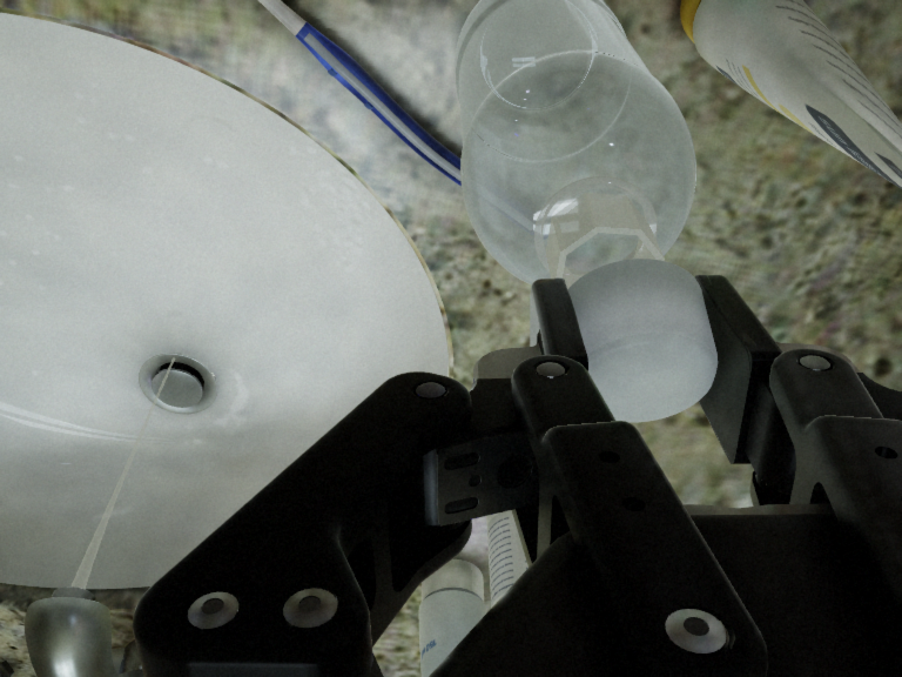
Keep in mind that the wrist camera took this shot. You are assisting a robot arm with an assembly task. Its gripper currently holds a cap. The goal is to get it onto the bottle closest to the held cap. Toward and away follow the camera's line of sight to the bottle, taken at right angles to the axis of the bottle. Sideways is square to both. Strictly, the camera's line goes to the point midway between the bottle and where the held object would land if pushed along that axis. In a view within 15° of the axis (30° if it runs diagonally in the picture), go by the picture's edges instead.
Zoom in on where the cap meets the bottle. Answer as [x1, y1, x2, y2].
[480, 100, 760, 380]
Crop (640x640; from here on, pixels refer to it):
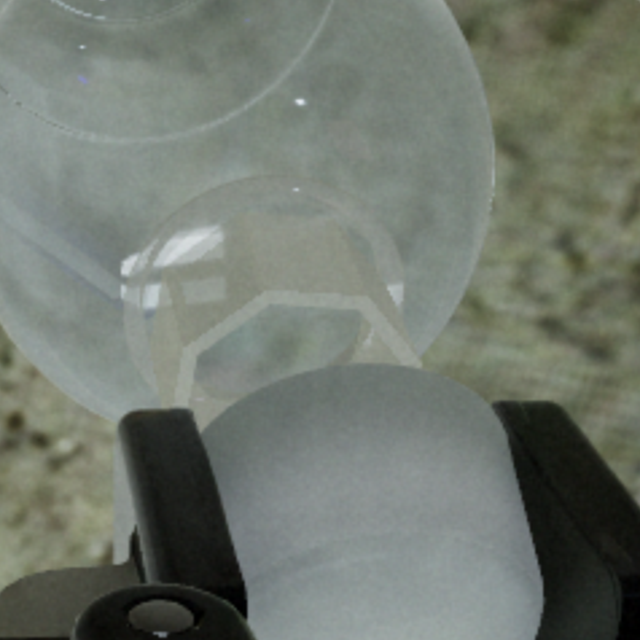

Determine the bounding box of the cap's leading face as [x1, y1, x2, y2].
[175, 362, 507, 579]

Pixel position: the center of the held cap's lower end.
(340, 478)

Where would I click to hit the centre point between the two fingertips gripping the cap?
(327, 503)

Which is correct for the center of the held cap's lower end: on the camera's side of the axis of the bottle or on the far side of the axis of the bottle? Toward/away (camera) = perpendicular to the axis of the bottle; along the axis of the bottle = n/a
Far side

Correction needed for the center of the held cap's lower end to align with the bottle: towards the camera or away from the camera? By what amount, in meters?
Towards, 0.0029 m

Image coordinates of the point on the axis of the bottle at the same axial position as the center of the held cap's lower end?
(311, 458)

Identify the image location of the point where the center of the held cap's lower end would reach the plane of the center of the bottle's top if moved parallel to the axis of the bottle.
(320, 419)

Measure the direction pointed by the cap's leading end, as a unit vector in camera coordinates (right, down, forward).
[0.00, -0.77, 0.64]

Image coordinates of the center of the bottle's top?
(293, 400)

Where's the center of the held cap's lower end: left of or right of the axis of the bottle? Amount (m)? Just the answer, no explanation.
Right, 0.0018 m

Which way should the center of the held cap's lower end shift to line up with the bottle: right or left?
Left

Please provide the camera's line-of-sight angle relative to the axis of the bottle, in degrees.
33 deg

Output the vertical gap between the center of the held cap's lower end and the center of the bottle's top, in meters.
0.0100 m

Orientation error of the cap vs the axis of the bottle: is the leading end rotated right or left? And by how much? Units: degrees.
Right, 5 deg

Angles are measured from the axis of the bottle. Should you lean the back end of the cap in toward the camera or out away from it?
toward

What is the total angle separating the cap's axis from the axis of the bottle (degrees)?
15 deg
